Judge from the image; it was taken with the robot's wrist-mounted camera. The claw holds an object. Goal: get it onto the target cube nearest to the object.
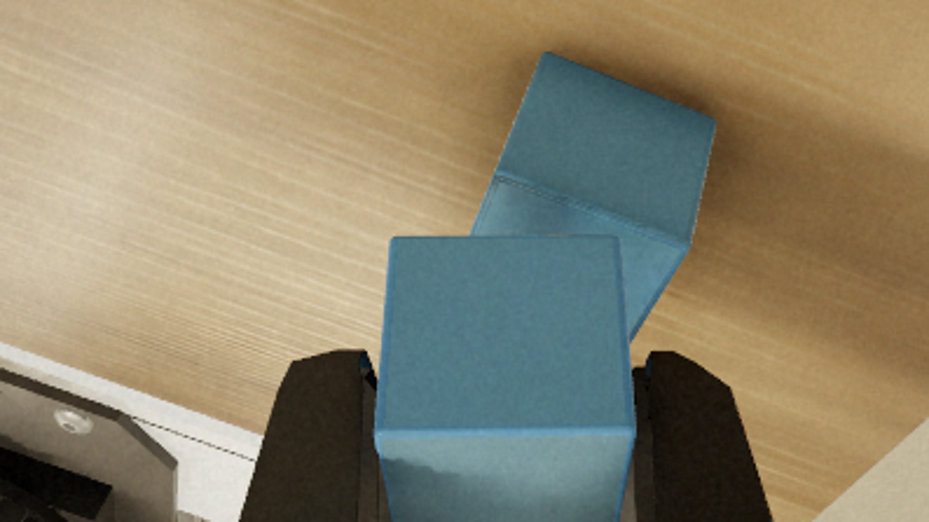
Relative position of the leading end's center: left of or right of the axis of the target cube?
left

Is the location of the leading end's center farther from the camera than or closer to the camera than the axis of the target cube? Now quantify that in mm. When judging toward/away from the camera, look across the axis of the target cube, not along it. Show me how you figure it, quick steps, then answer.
Leading end at [505, 301], target cube at [560, 274]
Gap along the axis ≈ 14.2 mm
Pushed straight on, it lands at [530, 226]
Its miss has a component of 37.2 px closer to the camera
Scale that way ≈ 4.54 px/mm
Offset = 37.2 / 4.54 = 8.2 mm
So: 8.2 mm closer

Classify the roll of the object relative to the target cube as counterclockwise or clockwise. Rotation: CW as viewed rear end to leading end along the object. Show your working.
Across its leading end, its midline runs from [397, 301] to [612, 300]
Matched to the target cube, that would run from [398, 284] to [607, 316]
So it's rolled about 15° counterclockwise
So: counterclockwise

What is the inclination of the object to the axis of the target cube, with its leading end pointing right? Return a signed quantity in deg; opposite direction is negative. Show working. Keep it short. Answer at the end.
Leading end at [505, 301]
20 mm back along its center line: [506, 430]
If it were straight, that would be at [464, 423]
The difference has a component of 42.3 px right
At about 8.18 px/mm, that's 42.3 / 8.18 = 5.2 mm
Its rear end leans asin(5.2 / 20) = 15° that way, so its leading end points left
So: -15
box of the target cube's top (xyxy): [443, 169, 694, 364]
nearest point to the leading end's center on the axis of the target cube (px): [538, 349]
